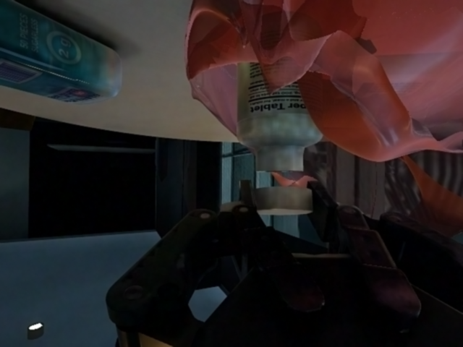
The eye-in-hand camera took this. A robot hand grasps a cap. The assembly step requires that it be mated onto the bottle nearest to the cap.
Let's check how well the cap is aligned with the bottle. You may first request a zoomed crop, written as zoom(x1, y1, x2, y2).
zoom(220, 150, 320, 250)
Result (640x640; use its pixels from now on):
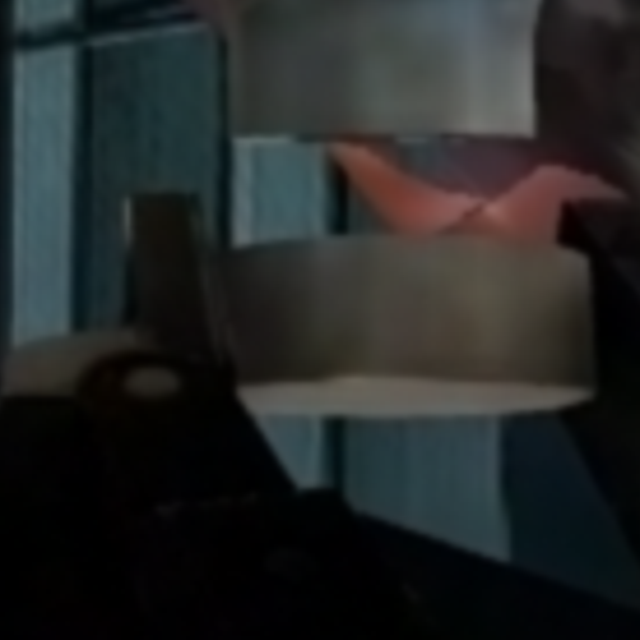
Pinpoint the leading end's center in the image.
[382, 270]
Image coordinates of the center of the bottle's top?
[379, 138]
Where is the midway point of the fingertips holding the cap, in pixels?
[369, 281]
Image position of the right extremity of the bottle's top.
[535, 137]
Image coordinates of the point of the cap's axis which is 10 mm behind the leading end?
[385, 371]
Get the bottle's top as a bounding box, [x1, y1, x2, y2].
[230, 134, 532, 141]
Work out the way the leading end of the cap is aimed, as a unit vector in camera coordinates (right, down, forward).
[0.01, -0.97, 0.23]
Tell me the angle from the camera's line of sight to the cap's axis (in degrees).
81
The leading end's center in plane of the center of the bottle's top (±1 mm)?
no
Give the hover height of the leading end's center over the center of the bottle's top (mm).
13
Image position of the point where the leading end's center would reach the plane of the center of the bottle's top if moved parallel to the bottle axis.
[381, 136]
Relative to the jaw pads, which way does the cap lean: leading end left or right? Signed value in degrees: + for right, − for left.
0
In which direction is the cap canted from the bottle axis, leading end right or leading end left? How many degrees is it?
1 deg left
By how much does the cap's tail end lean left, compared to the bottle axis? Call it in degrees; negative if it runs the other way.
-1
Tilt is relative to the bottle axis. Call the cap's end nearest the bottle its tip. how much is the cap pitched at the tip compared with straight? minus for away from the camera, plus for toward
-13°
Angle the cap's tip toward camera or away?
toward
